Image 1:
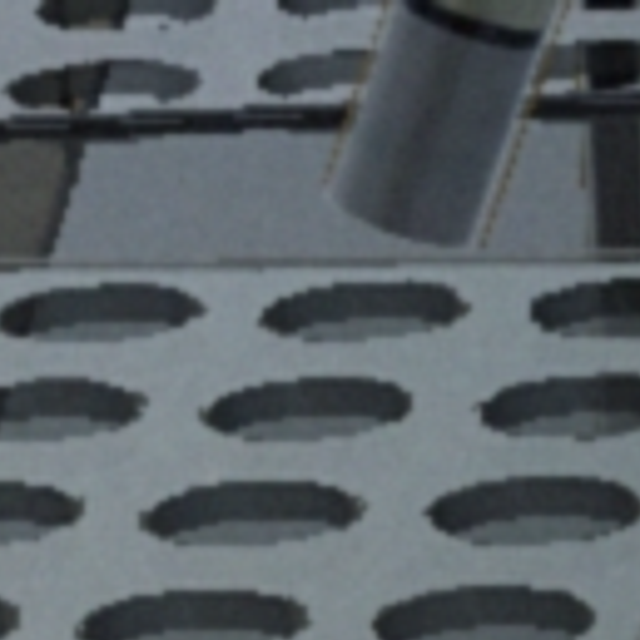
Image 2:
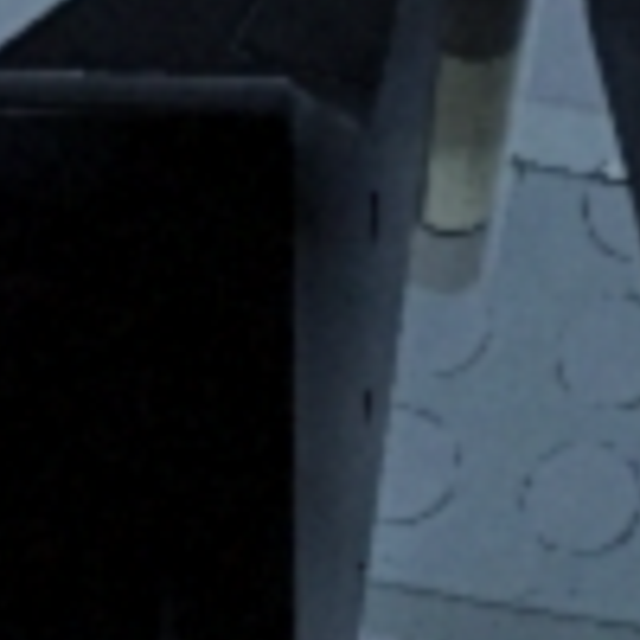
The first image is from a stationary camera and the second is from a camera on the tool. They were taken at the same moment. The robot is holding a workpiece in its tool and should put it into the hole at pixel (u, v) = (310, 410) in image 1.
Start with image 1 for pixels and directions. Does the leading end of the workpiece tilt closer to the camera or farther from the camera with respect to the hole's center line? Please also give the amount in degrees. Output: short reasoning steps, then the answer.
If it were straight, the workpiece would be seen about 75° from end-on
It's seen about 74° from end-on
Its back end leans 75 - 74 = 1° closer to the camera, so its leading end points farther from the camera
=> 1° farther
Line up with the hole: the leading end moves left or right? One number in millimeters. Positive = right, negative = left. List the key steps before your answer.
Leading end at [402, 217], hole at [310, 410]
Gap along the axis ≈ 11.1 mm
Pushed straight in, it lands at [413, 409]
Its miss has a component of 103.7 px right
Scale that way ≈ 17.93 px/mm
Offset = 103.7 / 17.93 = 5.8 mm
=> -5.8
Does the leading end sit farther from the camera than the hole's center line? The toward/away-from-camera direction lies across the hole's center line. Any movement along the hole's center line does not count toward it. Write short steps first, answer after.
Leading end at [402, 217], hole at [310, 410]
Gap along the axis ≈ 11.1 mm
Pushed straight in, it lands at [413, 409]
Its miss has a component of 5.2 px closer to the camera
Scale that way ≈ 5.0 px/mm
Offset = 5.2 / 5.0 = 1.0 mm
=> No
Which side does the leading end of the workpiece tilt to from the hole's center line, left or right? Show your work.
Leading end at [402, 217]
10 mm back along its center line: [460, 51]
If it were straight, that would be at [392, 41]
The difference has a component of 67.2 px right
At about 18.18 px/mm, that's 67.2 / 18.18 = 3.7 mm
Its back end leans asin(3.7 / 10) = 22° that way, so its leading end points left
=> Left
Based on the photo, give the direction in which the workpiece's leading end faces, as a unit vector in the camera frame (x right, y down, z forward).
[-0.31, 0.89, 0.35]
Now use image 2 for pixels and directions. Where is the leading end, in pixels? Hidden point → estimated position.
[444, 254]
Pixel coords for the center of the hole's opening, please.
[430, 319]
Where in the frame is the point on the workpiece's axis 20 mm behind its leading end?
[458, 152]
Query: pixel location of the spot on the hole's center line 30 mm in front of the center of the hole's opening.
[434, 302]
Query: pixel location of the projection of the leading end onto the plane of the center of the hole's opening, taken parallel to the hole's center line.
[442, 263]
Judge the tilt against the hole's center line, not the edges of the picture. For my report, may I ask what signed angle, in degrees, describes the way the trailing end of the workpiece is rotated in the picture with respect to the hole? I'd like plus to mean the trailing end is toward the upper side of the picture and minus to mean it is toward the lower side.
+22°
